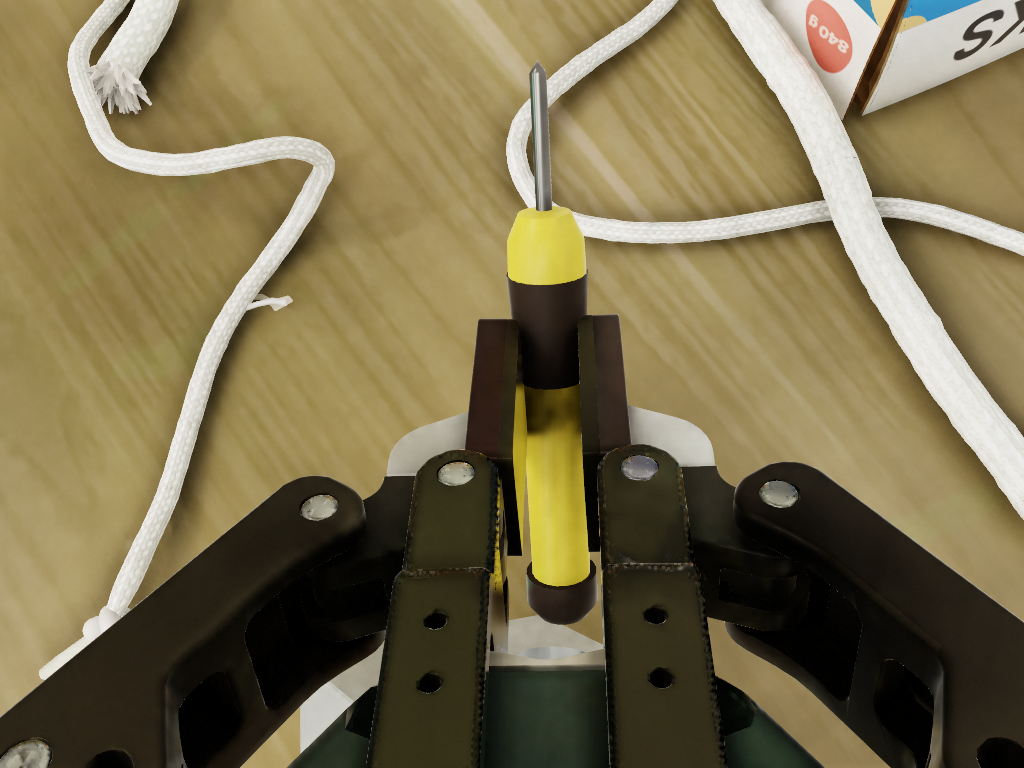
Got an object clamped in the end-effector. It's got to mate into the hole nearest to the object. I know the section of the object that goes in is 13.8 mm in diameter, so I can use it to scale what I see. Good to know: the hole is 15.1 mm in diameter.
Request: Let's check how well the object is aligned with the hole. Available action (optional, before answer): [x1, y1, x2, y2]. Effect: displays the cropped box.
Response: [290, 280, 710, 700]
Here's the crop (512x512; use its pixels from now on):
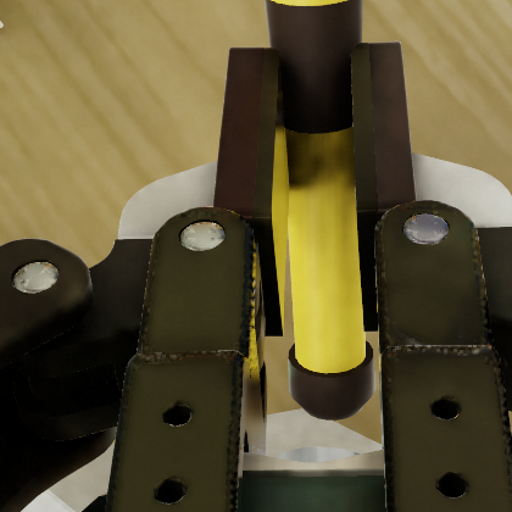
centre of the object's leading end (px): (333,402)
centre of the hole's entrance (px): (322,462)
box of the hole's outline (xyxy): [275, 446, 369, 479]
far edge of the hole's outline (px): (322,446)
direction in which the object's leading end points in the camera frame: [0.06, 0.92, 0.38]
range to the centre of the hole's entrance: 22.0 cm
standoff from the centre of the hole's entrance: 9.3 mm
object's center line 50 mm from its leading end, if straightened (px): (338,92)
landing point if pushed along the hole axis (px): (332,458)
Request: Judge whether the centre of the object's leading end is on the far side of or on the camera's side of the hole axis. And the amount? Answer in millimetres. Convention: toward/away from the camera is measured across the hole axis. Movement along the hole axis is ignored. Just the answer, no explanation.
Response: far side, 2.1 mm
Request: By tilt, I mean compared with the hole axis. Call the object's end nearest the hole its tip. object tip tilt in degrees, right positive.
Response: 3
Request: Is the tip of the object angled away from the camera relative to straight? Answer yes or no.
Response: yes
